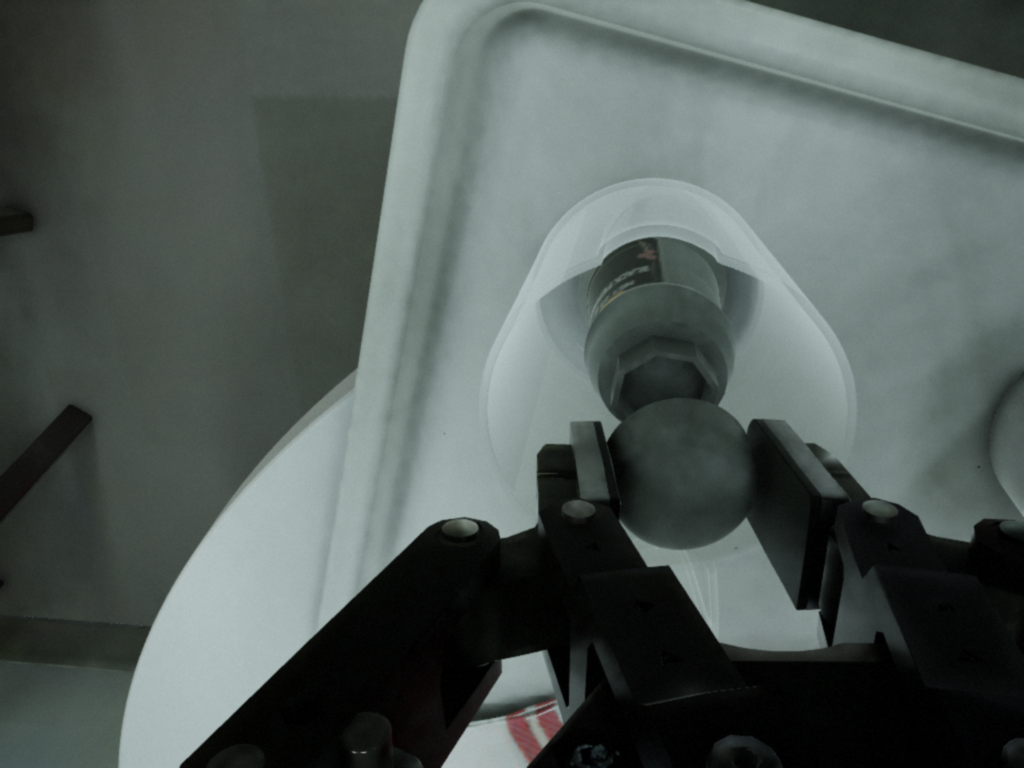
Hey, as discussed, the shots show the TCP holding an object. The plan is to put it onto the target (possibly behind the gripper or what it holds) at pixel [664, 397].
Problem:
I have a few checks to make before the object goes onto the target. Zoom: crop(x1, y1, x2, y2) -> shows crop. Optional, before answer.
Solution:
crop(510, 260, 810, 560)
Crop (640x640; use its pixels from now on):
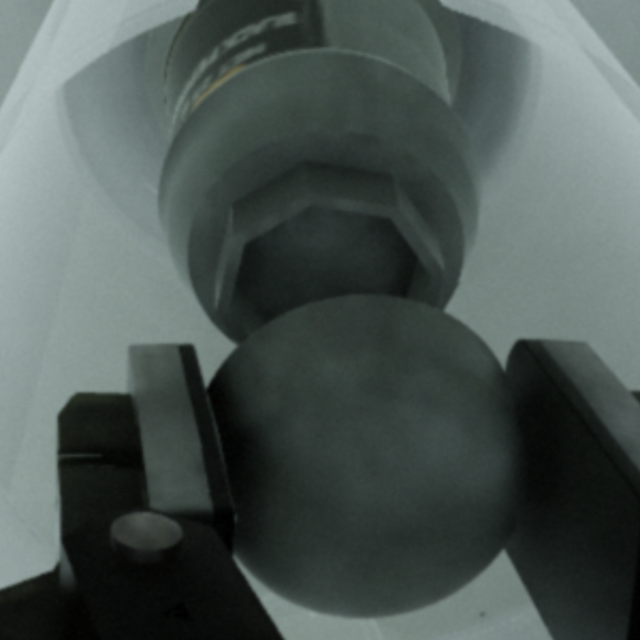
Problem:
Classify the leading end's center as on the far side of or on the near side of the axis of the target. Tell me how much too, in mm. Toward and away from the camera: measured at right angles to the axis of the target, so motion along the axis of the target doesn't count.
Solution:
Far side, 1.8 mm
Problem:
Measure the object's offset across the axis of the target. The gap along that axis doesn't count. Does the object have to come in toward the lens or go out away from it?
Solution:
in
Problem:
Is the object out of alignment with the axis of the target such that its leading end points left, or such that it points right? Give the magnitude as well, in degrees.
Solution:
Left, 6 deg
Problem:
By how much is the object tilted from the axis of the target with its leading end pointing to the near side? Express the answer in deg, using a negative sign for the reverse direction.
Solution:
-3
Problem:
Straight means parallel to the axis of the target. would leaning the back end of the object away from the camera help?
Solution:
yes
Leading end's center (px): [353, 438]
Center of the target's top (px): [328, 294]
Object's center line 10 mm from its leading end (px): [373, 494]
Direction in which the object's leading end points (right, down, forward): [0.01, -0.42, 0.91]
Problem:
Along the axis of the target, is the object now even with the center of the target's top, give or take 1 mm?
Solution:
No
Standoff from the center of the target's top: 25.4 mm
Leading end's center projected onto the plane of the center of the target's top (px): [337, 307]
